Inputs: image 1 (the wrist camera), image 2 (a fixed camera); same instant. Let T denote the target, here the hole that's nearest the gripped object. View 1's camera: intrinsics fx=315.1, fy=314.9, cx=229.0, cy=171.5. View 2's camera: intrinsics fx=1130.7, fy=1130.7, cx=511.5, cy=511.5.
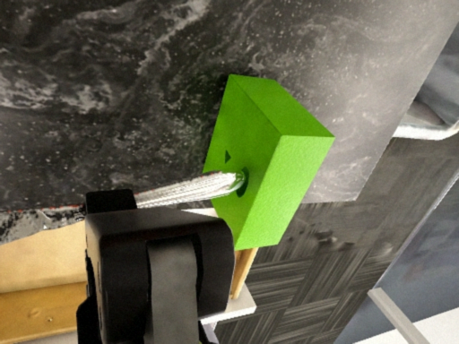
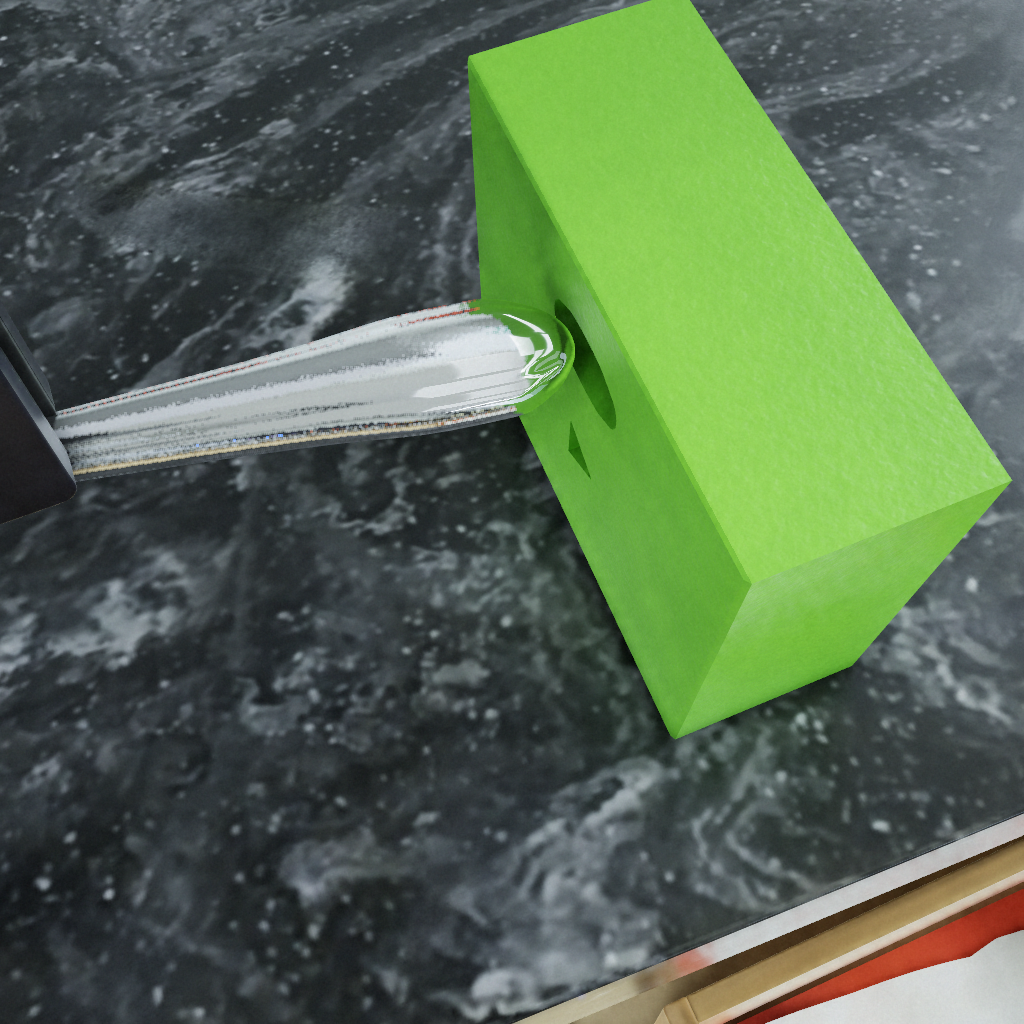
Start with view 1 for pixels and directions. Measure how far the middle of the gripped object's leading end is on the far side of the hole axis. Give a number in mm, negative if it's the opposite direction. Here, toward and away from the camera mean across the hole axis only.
-3
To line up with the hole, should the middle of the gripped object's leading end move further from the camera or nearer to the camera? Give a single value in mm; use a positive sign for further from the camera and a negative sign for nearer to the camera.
3
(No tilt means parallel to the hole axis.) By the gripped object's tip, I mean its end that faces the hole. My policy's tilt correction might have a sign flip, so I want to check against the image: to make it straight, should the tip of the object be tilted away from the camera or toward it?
The tip should be tilted toward the camera.
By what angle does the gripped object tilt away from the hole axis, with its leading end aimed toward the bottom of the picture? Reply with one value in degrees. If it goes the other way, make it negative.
-7
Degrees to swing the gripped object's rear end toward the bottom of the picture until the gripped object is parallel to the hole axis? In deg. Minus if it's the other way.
-7
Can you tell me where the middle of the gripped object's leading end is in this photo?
(243, 178)
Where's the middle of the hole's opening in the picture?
(242, 182)
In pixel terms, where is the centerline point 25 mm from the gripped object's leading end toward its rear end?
(212, 184)
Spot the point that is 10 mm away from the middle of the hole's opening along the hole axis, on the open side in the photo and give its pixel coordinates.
(229, 183)
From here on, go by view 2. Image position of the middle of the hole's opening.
(584, 363)
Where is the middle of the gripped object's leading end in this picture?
(571, 340)
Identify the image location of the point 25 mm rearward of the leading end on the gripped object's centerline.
(425, 374)
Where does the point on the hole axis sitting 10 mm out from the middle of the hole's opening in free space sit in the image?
(526, 383)
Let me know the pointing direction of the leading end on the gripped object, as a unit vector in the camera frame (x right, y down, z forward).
[0.91, -0.25, 0.31]
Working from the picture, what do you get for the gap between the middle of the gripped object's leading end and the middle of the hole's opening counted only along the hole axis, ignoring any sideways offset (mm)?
1
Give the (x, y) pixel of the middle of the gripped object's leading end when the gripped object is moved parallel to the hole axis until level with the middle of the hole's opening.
(574, 339)
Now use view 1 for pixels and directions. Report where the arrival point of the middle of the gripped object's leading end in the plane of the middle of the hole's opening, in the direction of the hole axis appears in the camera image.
(244, 178)
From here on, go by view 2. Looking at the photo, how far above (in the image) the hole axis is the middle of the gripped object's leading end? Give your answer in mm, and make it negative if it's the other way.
4
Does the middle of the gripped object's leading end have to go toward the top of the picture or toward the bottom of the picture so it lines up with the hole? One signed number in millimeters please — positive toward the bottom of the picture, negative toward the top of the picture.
4
